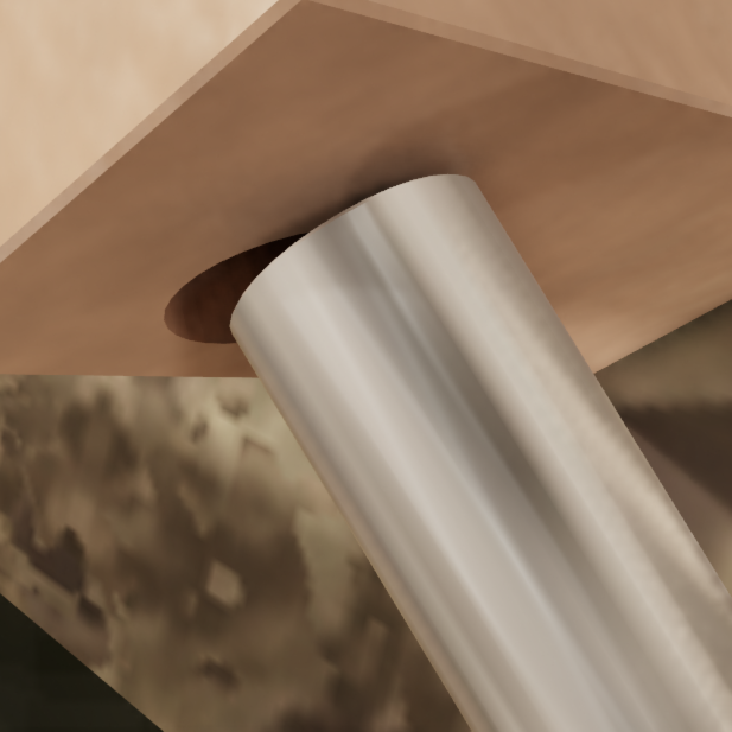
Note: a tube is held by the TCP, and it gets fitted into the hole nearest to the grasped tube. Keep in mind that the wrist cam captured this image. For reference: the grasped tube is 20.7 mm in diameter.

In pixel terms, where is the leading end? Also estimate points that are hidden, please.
[353, 256]

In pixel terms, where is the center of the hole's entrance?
[294, 288]

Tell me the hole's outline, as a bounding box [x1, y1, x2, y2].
[164, 226, 420, 343]

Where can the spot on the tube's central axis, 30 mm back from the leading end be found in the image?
[583, 632]

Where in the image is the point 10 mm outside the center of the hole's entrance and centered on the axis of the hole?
[326, 404]

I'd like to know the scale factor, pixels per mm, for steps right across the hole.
12.3

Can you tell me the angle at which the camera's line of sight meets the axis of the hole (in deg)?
69.2°

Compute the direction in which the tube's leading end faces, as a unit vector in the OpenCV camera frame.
[-0.50, -0.78, 0.37]

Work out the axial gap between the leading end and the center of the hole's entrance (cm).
0.34 cm

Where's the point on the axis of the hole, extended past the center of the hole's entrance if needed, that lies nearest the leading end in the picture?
[304, 326]

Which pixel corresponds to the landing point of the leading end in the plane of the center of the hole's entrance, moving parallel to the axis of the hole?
[341, 215]

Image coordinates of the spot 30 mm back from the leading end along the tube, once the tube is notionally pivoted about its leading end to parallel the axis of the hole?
[482, 678]

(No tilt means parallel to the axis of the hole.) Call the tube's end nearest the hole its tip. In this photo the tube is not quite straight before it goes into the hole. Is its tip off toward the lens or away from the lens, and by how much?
Toward the lens, 3.1°

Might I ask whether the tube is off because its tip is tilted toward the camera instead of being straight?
Yes

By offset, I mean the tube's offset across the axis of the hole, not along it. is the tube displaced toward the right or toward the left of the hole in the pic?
toward the right

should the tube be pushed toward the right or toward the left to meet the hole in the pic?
toward the left

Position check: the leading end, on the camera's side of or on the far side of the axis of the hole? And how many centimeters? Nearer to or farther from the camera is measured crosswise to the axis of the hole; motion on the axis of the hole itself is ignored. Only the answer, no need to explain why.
camera's side, 1.17 cm

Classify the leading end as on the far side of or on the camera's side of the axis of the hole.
camera's side

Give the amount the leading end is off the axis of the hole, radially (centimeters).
1.28 cm
